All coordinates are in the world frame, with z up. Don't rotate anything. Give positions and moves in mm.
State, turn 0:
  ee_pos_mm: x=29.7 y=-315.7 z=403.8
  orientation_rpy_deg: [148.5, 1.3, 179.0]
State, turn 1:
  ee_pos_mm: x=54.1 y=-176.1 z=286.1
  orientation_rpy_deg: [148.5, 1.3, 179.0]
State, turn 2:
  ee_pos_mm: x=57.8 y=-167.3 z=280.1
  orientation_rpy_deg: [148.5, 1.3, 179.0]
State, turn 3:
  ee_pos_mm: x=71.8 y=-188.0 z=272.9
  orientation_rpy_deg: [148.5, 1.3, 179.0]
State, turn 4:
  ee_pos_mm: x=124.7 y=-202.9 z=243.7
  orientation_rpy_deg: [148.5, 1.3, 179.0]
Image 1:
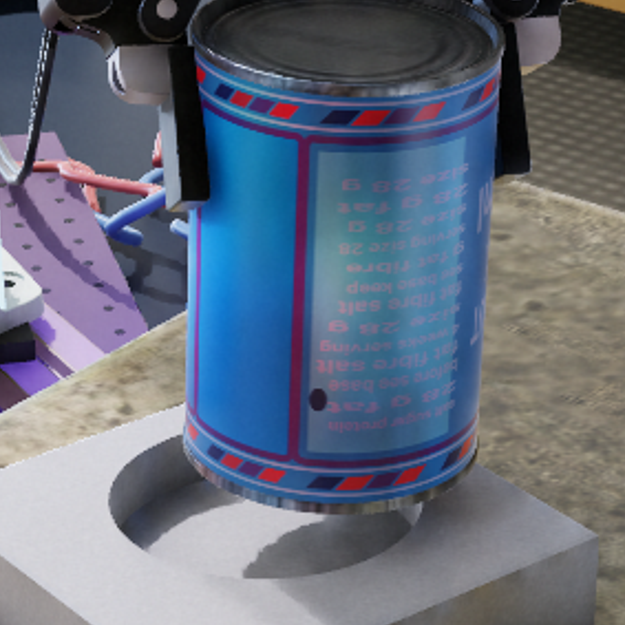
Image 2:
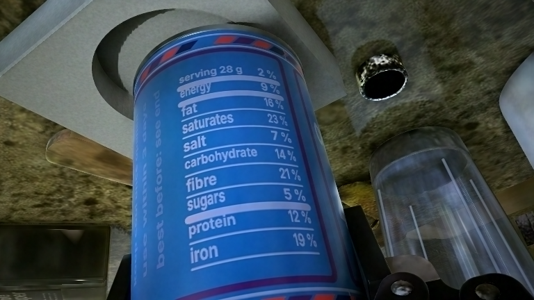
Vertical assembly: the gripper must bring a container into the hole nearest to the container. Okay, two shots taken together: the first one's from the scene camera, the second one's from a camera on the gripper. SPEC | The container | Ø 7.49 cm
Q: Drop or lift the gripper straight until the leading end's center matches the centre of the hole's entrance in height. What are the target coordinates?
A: x=124.7 y=-202.9 z=230.8
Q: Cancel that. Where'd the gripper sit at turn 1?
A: x=54.1 y=-176.1 z=286.1
